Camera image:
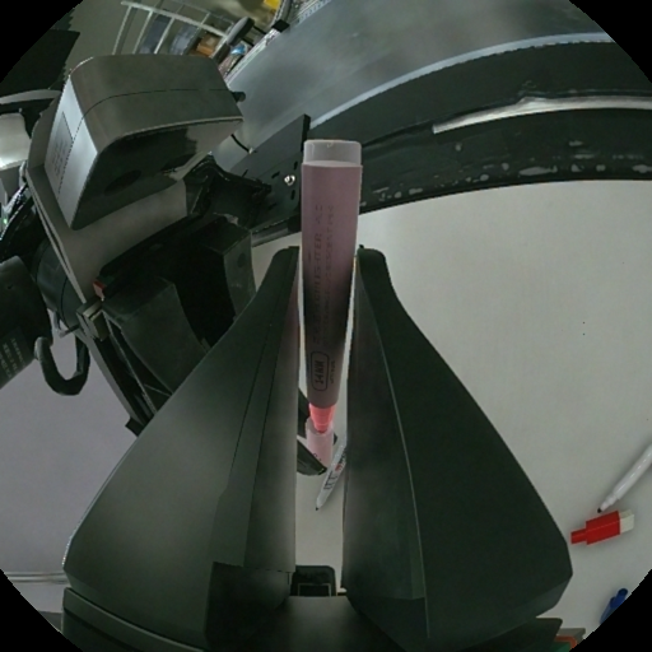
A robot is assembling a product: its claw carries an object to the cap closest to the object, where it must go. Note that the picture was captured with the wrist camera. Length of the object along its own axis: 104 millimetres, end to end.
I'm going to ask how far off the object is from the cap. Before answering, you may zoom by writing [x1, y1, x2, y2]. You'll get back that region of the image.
[270, 360, 400, 490]
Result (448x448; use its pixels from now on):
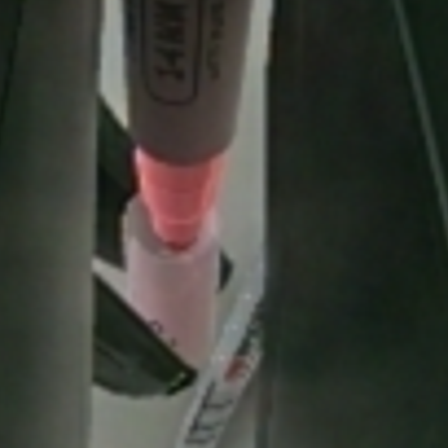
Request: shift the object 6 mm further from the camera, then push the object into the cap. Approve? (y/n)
Yes. It's already straight, so go ahead.
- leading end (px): [176, 248]
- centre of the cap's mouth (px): [173, 221]
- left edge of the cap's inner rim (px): [130, 220]
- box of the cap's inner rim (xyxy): [131, 186, 215, 258]
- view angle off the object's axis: 29°
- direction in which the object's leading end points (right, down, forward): [-0.03, 0.77, 0.64]
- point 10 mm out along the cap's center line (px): [173, 181]
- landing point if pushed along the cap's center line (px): [176, 260]
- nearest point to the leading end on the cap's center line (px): [173, 209]
